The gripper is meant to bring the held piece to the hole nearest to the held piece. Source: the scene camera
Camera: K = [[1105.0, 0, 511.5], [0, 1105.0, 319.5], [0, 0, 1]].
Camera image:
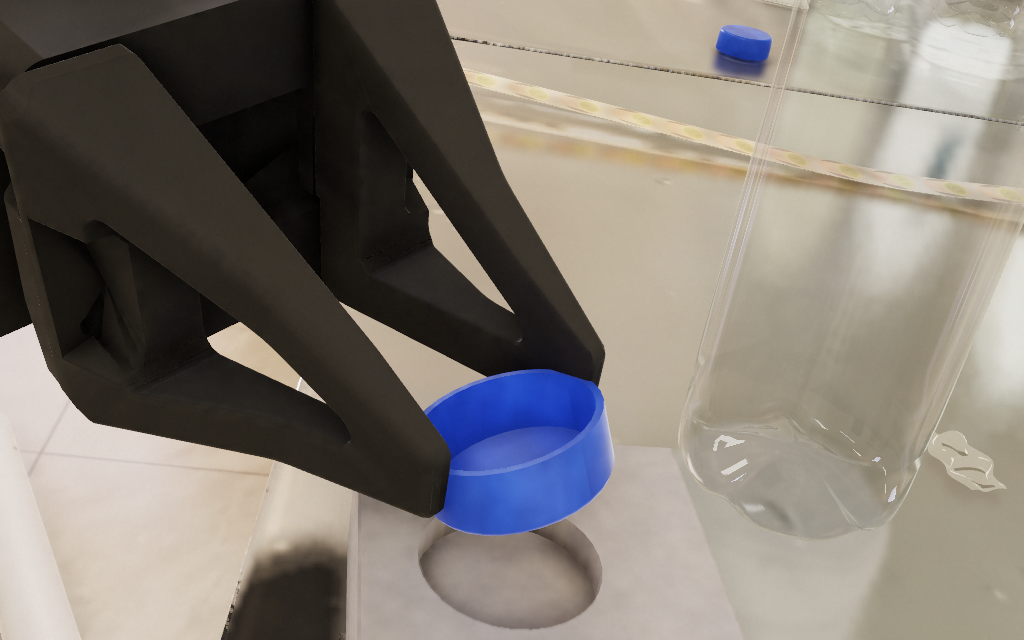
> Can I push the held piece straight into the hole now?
Not yet. Tilt the held piece's upper end 22° right and 3° to the near side, pivoting on its leading end. Shift the held piece 12.0 mm to the far side. Then push it straight in.
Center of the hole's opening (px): (510, 559)
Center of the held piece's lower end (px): (520, 480)
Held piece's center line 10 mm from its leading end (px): (506, 424)
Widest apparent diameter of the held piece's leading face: 193 px
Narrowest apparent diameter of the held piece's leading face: 103 px
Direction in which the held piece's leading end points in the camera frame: [0.21, 0.89, 0.40]
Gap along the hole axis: 26.4 mm
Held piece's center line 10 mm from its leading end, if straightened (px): (531, 427)
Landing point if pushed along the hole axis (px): (495, 607)
